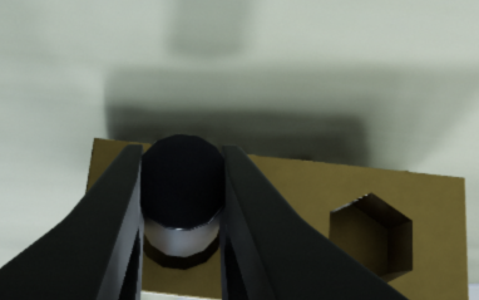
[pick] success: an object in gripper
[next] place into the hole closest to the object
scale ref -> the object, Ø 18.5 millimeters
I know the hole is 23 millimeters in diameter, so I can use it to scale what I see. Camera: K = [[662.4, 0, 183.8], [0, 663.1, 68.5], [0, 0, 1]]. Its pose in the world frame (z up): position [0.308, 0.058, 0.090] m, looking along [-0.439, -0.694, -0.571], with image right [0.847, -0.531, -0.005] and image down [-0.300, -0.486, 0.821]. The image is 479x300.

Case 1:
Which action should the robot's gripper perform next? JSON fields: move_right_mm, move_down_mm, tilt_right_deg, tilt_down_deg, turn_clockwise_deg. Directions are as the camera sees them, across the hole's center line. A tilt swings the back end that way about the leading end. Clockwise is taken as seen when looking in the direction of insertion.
{"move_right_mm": -0.3, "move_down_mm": 0.0, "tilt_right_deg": -1, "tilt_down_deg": 0, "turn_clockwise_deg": 0}

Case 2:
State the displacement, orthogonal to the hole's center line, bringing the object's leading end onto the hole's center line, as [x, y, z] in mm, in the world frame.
[-0.3, 0.2, 0.0]

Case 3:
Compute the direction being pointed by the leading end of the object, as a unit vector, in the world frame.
[-0.52, -0.81, -0.26]

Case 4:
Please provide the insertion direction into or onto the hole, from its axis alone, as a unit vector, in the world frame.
[-0.51, -0.81, -0.27]
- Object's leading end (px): (180, 214)
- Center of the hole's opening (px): (179, 219)
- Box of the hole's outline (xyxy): [131, 171, 228, 269]
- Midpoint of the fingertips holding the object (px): (182, 171)
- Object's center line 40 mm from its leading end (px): (182, 184)
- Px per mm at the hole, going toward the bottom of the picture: 4.3
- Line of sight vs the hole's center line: 7 degrees

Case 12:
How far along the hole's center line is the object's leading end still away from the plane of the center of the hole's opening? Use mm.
Can't tell exactly from nearly end-on: about 4 to 21 mm. A side view would help.
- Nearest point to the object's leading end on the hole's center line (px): (179, 214)
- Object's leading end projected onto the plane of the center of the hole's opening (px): (180, 219)
